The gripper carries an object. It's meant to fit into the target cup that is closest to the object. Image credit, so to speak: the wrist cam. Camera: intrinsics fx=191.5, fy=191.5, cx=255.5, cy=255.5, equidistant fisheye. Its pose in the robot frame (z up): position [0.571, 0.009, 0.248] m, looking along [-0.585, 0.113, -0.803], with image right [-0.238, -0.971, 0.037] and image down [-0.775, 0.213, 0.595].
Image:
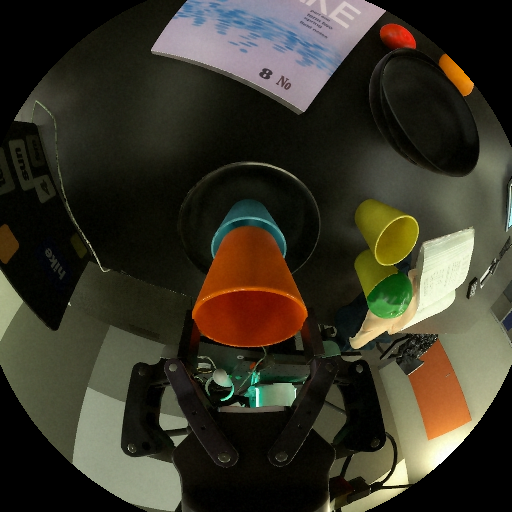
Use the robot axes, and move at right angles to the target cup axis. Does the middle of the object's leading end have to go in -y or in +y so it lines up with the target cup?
+y
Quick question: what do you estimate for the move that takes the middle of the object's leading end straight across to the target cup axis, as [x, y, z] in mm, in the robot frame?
[-7.4, 1.8, 0.0]
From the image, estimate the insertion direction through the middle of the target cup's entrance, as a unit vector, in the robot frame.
[0.00, 0.00, -1.00]
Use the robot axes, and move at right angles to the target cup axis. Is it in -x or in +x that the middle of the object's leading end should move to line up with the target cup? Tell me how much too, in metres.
-x, 0.007 m
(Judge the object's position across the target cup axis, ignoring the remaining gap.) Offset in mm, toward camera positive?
8 mm
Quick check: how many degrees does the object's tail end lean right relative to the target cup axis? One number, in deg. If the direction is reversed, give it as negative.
0.0
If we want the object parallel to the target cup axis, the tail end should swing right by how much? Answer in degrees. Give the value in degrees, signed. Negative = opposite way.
0.0
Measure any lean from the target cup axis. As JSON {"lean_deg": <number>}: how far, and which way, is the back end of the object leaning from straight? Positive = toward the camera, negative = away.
{"lean_deg": -3.2}
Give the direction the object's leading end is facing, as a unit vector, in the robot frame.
[0.05, -0.01, -1.00]
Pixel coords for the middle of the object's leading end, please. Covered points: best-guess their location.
(248, 248)
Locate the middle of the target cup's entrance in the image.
(248, 251)
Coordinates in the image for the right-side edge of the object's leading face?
(276, 248)
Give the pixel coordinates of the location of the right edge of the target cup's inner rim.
(284, 251)
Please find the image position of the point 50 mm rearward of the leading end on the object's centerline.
(249, 287)
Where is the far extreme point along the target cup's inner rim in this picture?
(249, 277)
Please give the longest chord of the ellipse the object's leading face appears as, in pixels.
56 px
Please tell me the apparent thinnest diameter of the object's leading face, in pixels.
44 px
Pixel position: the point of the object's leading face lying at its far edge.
(249, 269)
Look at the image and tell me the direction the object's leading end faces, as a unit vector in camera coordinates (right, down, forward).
[-0.04, -0.64, 0.77]
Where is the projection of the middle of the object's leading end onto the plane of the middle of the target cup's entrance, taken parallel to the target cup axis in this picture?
(248, 245)
